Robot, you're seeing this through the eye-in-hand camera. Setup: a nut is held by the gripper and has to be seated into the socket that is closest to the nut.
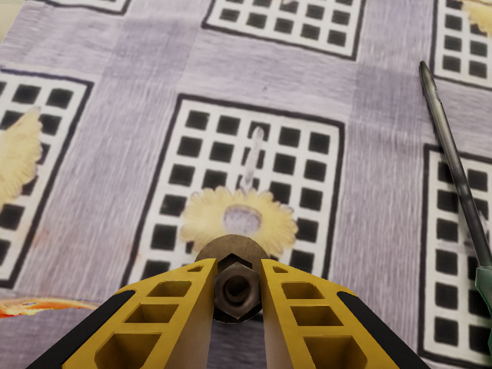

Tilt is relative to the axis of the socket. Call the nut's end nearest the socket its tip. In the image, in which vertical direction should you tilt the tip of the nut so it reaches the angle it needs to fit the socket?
Up
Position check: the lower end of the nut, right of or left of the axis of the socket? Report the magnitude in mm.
2.5 mm right
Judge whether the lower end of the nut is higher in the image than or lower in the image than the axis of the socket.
Lower
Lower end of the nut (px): (237, 285)
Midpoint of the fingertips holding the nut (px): (237, 267)
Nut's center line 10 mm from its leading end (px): (236, 288)
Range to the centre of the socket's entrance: 10.8 cm
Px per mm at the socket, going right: 2.1
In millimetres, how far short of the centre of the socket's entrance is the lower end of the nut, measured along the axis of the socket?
Can't tell exactly when looking along the axis: about 0 to 7 mm. A look from the side would help.
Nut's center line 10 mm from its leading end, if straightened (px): (237, 292)
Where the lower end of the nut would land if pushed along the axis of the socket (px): (237, 284)
